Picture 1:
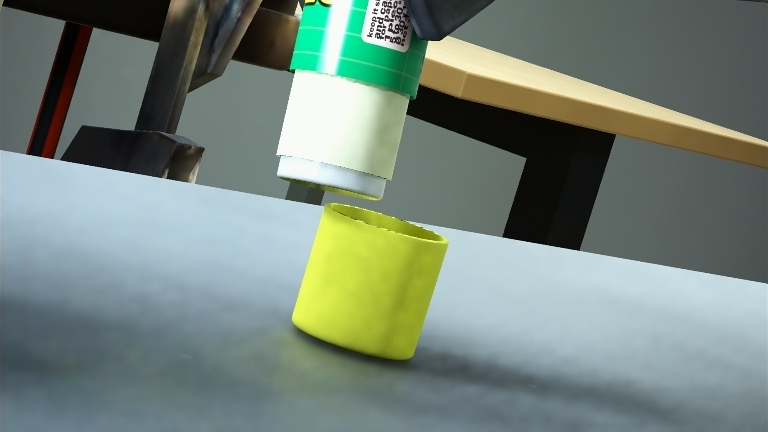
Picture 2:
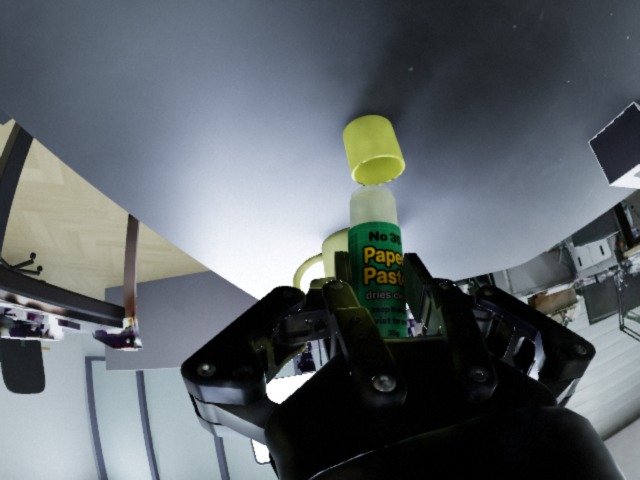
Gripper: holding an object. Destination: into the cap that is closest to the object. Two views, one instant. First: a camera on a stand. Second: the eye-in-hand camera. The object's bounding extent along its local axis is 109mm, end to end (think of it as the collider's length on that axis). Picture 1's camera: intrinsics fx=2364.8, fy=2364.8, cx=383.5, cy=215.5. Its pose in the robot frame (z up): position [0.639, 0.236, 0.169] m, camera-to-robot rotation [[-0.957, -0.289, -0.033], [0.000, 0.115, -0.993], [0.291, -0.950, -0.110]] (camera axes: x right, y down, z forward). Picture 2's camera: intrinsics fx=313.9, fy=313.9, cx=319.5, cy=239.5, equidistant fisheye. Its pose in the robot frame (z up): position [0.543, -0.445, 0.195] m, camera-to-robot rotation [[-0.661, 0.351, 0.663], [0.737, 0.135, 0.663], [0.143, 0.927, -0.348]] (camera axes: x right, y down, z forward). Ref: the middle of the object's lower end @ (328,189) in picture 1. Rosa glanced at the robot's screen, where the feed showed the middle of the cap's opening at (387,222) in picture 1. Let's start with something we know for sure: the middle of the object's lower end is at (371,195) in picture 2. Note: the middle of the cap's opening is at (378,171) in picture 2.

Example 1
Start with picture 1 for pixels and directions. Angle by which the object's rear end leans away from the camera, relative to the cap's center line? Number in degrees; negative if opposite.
9

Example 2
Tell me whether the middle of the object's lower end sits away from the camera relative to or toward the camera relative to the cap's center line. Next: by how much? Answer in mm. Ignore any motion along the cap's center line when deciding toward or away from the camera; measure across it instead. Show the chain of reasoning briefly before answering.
Picture 1: leading end at (328,189), cap at (387,222)
Picture 2: leading end at (371,195), cap at (378,171)
Let g be the gap along the axis, d the offset away from picture 1's camera, and s the offset to the right in picture 1
s ≈ -15.2 mm
In picture 1 it looks 3.4 mm out along the axis: 0.99 g + 0.11 d = 3.4
In picture 2 it looks 12.9 mm out along the axis: 0.86 g - 0.44 d - 0.25 s = 12.9
Solving: g = 4.7 mm, d = -11.5 mm
Final answer: Toward, 11.5 mm

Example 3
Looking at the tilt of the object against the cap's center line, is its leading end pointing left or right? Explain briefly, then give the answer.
Leading end at (328,189)
30 mm back along its center line: (357,62)
If it were straight, that would be at (366,64)
The difference has a component of 9.7 px left
At about 4.37 px/mm, that's 9.7 / 4.37 = 2.2 mm
Its rear end leans asin(2.2 / 30) = 4° that way, so its leading end points right
Final answer: Right

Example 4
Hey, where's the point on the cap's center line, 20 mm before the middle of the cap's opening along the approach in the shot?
(412,141)

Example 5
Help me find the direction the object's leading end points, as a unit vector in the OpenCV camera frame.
[-0.22, 0.97, -0.04]

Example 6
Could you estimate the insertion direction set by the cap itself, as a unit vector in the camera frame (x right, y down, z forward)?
[-0.29, 0.95, 0.11]

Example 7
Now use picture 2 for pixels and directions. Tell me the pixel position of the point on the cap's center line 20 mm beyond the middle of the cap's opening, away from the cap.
(387,203)

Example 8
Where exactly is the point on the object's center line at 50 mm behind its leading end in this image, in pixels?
(376,276)

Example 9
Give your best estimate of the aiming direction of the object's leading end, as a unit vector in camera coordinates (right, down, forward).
[0.02, -0.92, 0.40]

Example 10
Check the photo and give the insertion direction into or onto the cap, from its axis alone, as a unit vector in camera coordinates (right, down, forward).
[-0.14, -0.93, 0.35]

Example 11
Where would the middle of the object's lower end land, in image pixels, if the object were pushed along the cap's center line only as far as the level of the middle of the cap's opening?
(370,188)

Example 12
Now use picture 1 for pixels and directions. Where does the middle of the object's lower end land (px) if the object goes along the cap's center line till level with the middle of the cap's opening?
(322,208)

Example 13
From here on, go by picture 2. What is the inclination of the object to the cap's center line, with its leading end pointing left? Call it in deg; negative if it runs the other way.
-8

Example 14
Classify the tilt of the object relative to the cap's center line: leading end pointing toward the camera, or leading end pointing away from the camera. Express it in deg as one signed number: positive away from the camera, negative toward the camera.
5

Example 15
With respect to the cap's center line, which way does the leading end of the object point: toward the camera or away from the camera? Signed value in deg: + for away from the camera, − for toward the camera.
5
